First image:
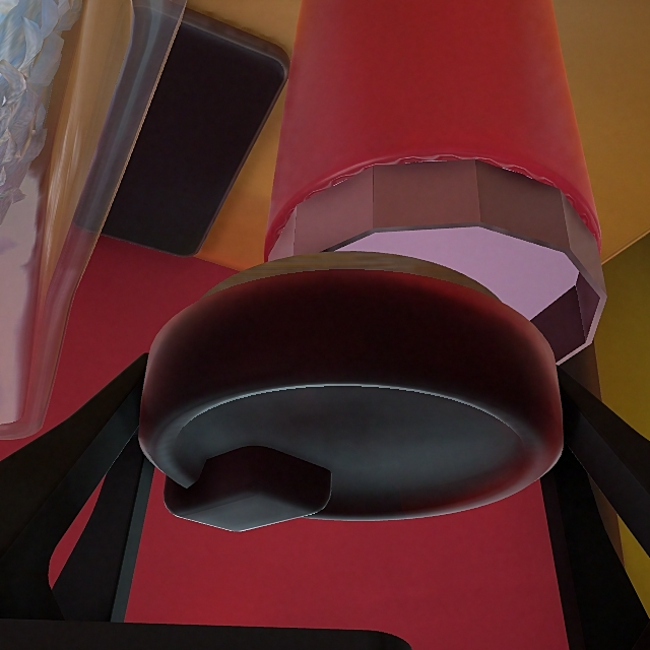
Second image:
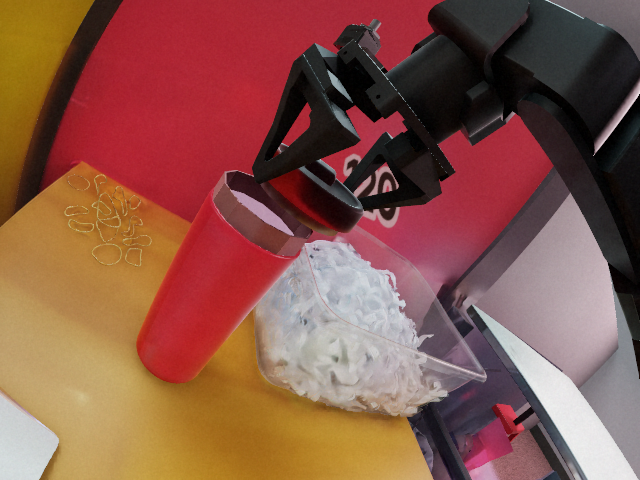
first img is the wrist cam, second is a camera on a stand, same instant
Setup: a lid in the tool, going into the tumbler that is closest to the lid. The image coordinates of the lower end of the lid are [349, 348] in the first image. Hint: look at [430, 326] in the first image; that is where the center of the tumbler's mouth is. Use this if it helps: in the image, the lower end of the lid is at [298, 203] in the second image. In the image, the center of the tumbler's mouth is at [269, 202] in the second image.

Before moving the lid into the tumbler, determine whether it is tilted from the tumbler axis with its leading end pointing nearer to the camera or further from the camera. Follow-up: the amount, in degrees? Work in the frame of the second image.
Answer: 1° nearer
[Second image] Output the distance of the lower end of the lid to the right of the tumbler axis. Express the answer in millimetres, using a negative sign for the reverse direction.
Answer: 17.3
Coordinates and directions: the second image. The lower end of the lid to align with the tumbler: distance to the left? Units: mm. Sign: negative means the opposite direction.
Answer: 17.3
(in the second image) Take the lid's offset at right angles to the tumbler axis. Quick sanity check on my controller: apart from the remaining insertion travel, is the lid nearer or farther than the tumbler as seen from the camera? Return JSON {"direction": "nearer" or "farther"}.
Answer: {"direction": "farther"}
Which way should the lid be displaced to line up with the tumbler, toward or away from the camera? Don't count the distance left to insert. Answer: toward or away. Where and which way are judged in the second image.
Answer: toward
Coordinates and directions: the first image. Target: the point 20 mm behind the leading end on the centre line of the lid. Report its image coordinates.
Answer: [347, 433]
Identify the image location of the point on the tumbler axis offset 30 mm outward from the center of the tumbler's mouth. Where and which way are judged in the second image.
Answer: [294, 169]
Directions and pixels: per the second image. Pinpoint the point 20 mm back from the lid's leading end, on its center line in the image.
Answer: [314, 182]
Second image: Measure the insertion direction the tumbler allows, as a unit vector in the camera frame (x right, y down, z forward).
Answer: [-0.61, 0.73, 0.30]
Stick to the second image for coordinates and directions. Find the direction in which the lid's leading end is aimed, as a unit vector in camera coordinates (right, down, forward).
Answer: [-0.60, 0.74, 0.30]
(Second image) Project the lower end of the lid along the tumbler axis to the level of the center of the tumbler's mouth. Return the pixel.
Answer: [290, 213]
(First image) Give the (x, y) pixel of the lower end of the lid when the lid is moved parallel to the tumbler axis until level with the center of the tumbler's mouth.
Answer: [350, 311]
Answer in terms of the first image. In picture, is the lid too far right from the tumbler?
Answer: No
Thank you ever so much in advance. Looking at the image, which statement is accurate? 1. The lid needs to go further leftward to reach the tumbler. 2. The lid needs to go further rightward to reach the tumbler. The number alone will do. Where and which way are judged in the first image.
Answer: 2
